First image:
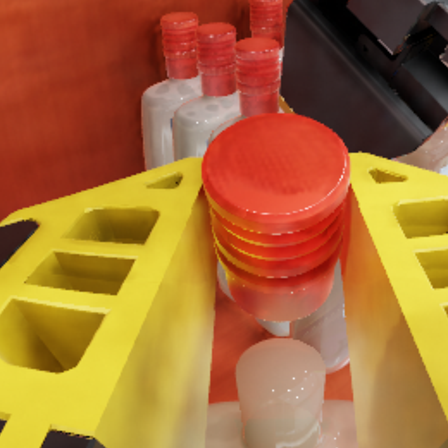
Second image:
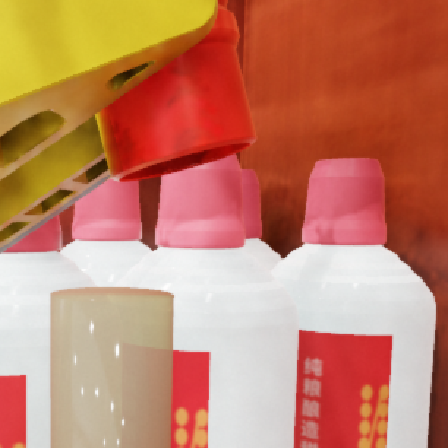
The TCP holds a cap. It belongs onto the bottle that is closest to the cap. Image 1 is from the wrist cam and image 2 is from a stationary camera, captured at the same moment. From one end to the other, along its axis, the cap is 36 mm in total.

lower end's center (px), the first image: (280, 277)
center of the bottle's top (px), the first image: (280, 370)
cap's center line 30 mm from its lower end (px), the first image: (276, 186)
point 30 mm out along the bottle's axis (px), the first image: (277, 276)
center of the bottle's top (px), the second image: (111, 294)
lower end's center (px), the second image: (183, 163)
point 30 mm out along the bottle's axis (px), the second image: (113, 87)
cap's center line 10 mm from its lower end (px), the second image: (166, 94)
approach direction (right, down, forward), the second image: [0.00, 0.99, 0.12]
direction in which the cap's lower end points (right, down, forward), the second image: [0.25, 0.97, 0.05]
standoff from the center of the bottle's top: 19 mm
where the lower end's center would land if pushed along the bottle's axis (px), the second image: (180, 296)
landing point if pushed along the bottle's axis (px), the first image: (281, 334)
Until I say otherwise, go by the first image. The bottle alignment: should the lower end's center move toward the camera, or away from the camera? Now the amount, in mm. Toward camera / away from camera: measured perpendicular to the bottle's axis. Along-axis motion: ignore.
toward, 10 mm
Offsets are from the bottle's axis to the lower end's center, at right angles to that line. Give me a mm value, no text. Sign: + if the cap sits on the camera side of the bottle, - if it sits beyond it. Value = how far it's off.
-10
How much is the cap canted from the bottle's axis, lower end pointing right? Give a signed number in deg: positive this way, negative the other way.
0
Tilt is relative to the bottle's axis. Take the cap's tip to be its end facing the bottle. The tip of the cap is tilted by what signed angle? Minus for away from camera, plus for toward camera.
-15°
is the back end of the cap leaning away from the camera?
no
